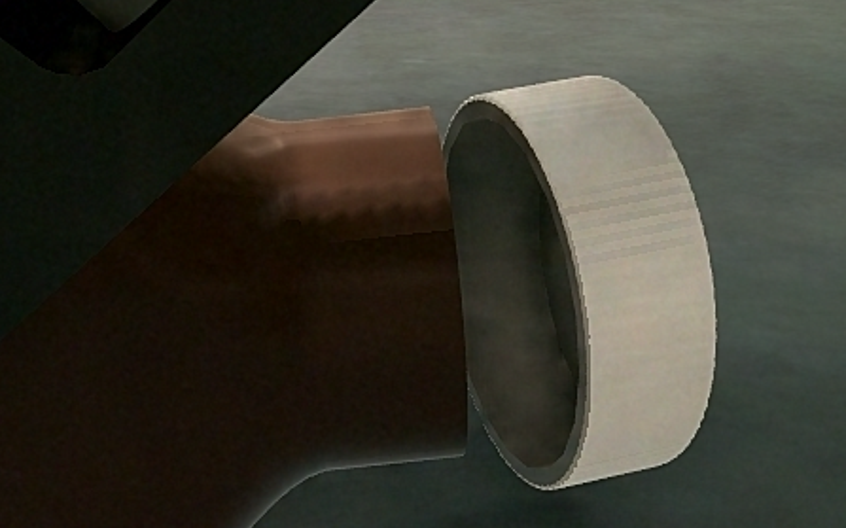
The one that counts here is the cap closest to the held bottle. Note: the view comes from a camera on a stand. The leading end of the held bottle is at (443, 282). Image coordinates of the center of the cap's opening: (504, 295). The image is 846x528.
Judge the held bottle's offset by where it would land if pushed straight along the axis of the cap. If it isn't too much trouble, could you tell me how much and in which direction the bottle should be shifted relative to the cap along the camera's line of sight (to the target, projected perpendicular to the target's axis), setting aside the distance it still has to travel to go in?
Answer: 1.8 mm away from the camera

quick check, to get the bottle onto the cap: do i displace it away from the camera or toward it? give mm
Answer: away from the camera, 1.8 mm

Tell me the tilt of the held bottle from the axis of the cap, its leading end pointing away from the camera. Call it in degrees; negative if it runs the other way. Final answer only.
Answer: -13

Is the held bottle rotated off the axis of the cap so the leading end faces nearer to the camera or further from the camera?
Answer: nearer

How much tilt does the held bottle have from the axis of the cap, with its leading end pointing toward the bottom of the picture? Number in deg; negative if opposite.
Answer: 5

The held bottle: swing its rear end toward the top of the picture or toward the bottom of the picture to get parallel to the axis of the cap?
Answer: down
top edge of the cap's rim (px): (471, 118)
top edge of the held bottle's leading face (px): (426, 108)
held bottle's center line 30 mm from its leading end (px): (144, 315)
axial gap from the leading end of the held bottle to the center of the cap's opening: 6.6 mm
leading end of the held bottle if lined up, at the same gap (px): (443, 308)
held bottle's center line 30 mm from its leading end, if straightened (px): (149, 340)
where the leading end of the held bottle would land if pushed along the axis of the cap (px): (506, 270)
